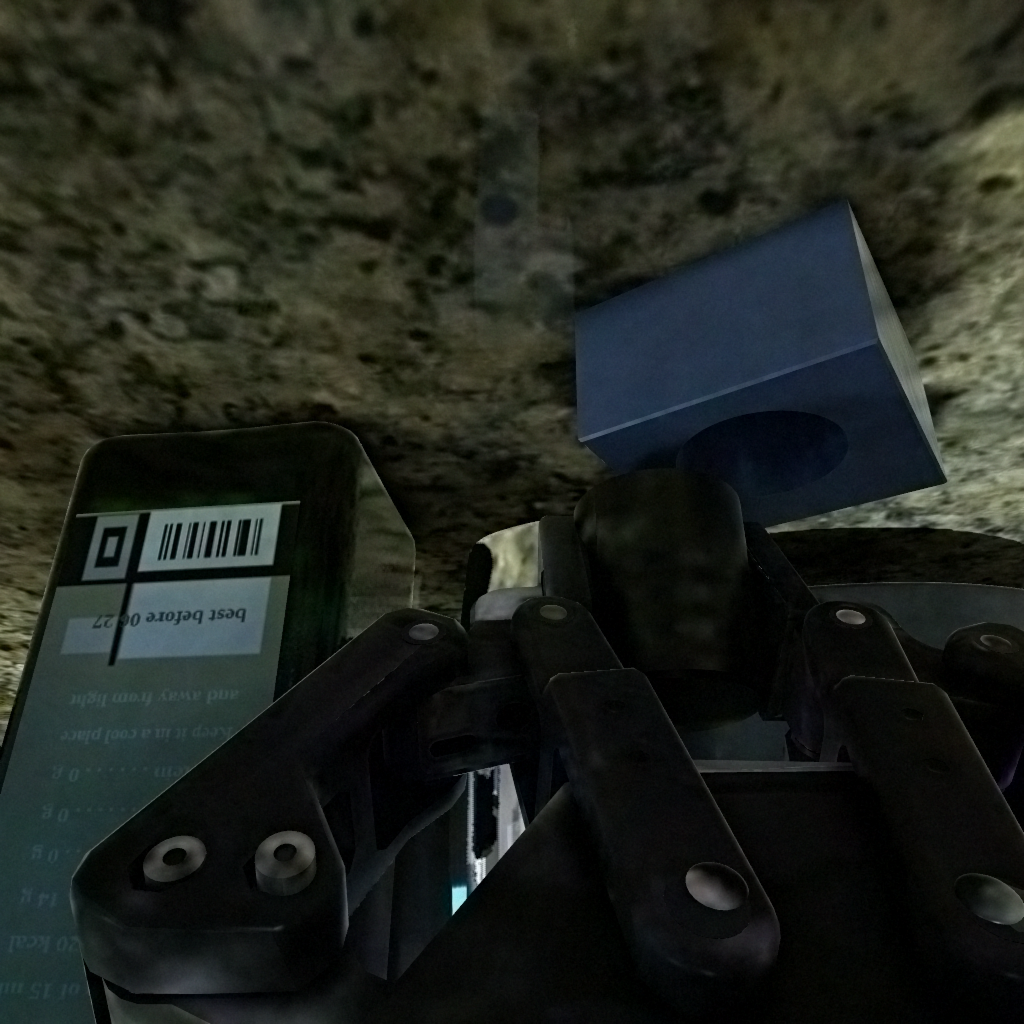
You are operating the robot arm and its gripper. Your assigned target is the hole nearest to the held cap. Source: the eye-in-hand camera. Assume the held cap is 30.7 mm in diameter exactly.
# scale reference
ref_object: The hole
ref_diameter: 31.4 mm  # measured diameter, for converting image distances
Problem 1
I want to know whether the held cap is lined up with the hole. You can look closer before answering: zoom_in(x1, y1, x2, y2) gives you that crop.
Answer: zoom_in(400, 300, 1000, 900)
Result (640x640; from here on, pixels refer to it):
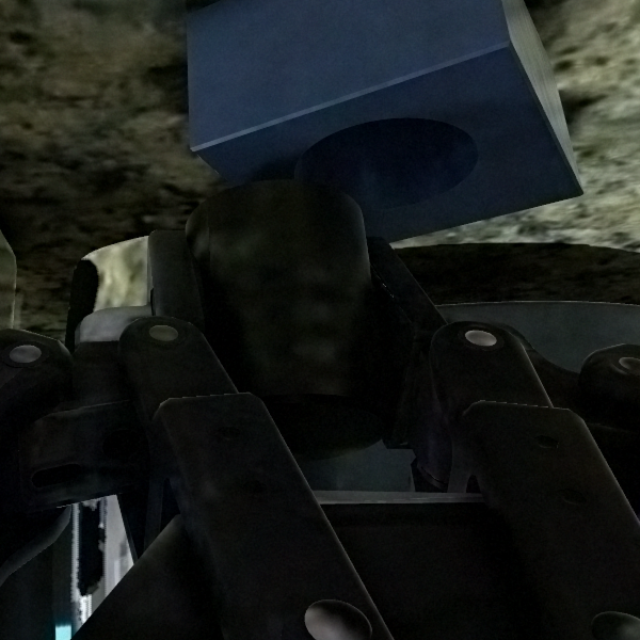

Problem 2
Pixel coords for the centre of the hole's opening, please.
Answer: x=384, y=168

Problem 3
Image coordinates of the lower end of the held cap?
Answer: x=273, y=227

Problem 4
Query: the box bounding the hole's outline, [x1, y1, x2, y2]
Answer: [294, 117, 478, 210]

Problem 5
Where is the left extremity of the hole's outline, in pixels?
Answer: x=294, y=178

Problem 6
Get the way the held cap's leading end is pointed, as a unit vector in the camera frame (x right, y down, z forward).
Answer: [0.01, -0.86, 0.51]

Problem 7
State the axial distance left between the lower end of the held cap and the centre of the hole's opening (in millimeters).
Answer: 10 mm

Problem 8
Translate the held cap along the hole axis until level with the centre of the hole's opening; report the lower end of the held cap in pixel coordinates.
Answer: x=269, y=178

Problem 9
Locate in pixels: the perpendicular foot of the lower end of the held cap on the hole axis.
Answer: x=391, y=218

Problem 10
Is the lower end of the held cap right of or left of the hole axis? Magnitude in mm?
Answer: left, 20 mm

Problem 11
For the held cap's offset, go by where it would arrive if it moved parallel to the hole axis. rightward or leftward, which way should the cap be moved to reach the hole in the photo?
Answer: rightward

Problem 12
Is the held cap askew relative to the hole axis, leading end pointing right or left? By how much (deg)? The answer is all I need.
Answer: left, 1°

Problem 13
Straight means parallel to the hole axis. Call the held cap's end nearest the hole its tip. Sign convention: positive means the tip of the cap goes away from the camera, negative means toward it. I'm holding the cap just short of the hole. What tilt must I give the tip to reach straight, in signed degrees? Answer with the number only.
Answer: -3

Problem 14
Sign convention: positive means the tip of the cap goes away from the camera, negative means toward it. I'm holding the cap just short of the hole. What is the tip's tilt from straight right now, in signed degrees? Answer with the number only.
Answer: 3
